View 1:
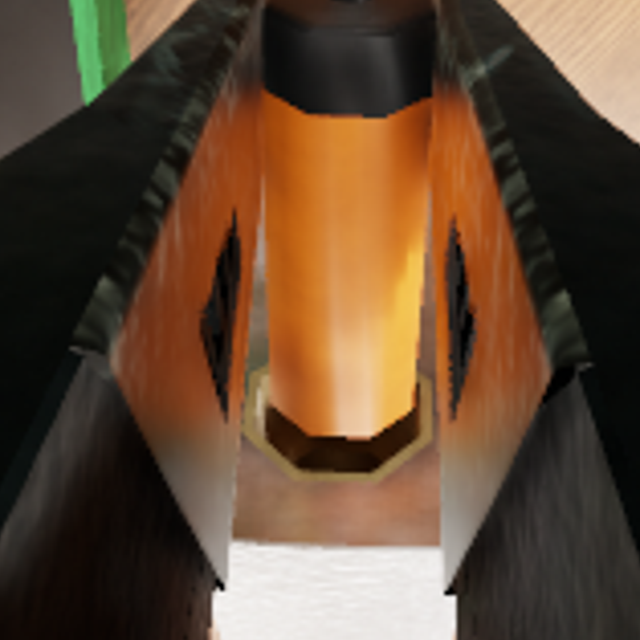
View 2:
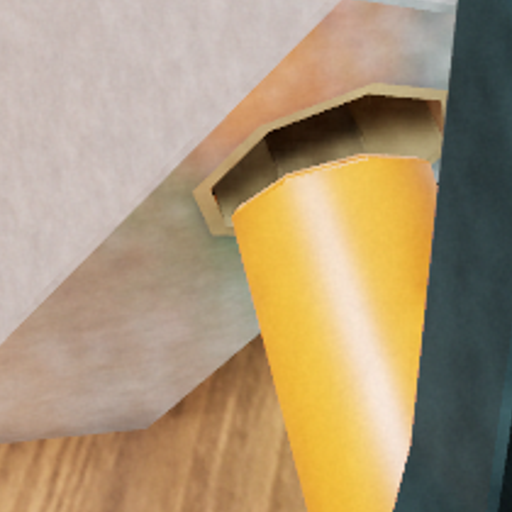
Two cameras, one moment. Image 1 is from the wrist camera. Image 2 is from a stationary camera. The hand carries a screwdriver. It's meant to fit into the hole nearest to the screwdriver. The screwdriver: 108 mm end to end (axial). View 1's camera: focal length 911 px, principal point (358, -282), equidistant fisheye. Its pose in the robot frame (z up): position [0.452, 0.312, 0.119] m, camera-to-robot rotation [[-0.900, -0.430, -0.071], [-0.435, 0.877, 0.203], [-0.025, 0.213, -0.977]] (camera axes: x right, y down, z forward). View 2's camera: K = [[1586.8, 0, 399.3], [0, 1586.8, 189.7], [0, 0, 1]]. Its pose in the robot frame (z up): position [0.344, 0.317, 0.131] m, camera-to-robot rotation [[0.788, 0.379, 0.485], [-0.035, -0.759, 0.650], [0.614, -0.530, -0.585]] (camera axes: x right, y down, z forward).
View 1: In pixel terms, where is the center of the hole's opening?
(338, 407)
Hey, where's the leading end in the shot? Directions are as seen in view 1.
(342, 393)
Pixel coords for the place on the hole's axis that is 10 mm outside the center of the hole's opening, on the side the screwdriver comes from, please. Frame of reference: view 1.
(338, 366)
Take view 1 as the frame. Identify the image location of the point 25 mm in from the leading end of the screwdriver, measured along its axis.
(345, 256)
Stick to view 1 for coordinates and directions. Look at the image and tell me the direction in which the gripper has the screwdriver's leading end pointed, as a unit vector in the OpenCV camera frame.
[-0.02, 1.00, 0.07]
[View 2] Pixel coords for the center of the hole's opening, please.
(331, 165)
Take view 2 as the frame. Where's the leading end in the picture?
(331, 192)
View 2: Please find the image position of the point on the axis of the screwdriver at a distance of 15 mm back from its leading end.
(375, 350)
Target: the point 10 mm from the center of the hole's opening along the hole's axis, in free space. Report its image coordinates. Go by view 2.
(371, 260)
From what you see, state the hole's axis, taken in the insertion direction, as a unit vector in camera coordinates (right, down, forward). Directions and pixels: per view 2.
[-0.36, -0.85, 0.39]
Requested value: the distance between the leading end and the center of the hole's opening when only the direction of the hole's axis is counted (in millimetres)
2
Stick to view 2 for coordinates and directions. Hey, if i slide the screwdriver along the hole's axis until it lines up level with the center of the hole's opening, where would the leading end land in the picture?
(322, 170)
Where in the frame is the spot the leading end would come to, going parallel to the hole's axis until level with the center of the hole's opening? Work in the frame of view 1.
(342, 402)
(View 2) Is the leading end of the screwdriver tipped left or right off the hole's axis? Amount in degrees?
6° right
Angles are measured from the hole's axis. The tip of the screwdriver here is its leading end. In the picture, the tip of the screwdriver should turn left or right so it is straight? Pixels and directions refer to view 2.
left
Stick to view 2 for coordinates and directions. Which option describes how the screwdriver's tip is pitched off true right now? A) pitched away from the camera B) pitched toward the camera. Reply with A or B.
B
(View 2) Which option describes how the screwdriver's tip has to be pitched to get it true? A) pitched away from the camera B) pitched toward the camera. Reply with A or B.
A
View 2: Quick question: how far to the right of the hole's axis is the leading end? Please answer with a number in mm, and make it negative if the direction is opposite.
-1
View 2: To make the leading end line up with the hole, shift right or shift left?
right
